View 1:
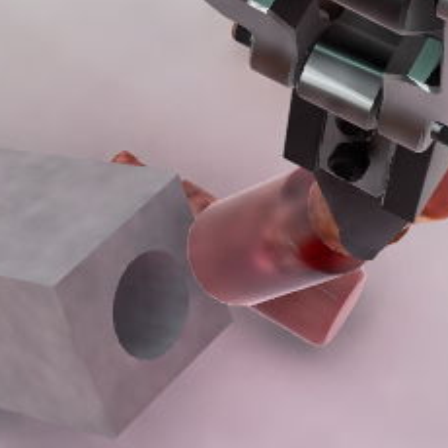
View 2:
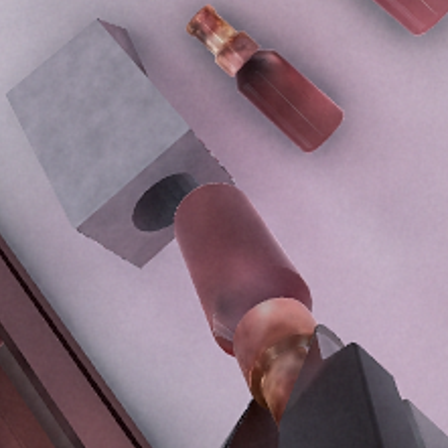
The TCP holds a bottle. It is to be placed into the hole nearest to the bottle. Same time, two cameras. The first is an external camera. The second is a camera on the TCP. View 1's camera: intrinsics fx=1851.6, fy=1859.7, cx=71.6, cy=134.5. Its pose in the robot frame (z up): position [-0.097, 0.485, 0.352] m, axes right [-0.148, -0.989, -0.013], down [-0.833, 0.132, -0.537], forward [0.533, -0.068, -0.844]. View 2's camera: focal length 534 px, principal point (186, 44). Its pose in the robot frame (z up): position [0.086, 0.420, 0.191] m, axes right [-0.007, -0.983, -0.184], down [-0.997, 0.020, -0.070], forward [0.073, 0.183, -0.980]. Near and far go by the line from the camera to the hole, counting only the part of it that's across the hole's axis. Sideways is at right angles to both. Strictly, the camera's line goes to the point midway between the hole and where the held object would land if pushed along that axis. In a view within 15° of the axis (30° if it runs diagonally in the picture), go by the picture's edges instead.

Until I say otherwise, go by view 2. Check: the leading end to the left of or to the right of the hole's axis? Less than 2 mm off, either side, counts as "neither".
Right
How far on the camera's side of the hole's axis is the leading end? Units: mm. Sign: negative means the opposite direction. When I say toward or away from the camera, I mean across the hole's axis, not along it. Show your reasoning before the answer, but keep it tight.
View 2: leading end at (211, 216), hole at (167, 202)
View 1: leading end at (229, 255), hole at (151, 305)
Let g be the gap along the axis, d the offset away from view 2's camera, and s the offset to the right in view 2
s ≈ 6.8 mm
In view 2 it looks 8.5 mm out along the axis: 0.84 g + 0.54 d - 0.01 s = 8.5
In view 1 it looks -11.3 mm across the axis (down is positive): 0.79 d - 0.61 s = -11.3
Solving: g = 16.0 mm, d = -9.1 mm
Answer: 9.1
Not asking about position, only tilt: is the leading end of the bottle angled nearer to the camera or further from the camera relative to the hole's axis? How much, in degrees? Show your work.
If it were straight, the bottle would be seen about 61° from end-on
It's seen about 36° from end-on
Its tail end leans 61 - 36 = 25° nearer to the camera, so its leading end points further from the camera
Answer: 25° further
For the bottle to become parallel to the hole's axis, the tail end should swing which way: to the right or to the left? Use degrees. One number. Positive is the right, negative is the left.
7
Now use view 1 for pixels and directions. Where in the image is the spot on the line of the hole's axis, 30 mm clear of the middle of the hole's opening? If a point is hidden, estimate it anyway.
(279, 331)
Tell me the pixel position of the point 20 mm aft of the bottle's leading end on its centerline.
(290, 230)
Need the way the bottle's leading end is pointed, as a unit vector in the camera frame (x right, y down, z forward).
[-0.43, 0.26, 0.87]
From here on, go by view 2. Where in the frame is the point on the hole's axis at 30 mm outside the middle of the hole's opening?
(233, 297)
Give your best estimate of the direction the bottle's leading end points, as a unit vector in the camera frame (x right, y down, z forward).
[-0.24, -0.24, 0.94]
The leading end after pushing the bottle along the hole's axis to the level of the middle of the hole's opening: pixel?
(176, 170)
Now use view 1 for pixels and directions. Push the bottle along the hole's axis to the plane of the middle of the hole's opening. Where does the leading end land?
(163, 243)
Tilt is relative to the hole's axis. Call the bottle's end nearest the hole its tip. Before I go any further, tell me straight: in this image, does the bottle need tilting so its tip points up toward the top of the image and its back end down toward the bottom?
Yes
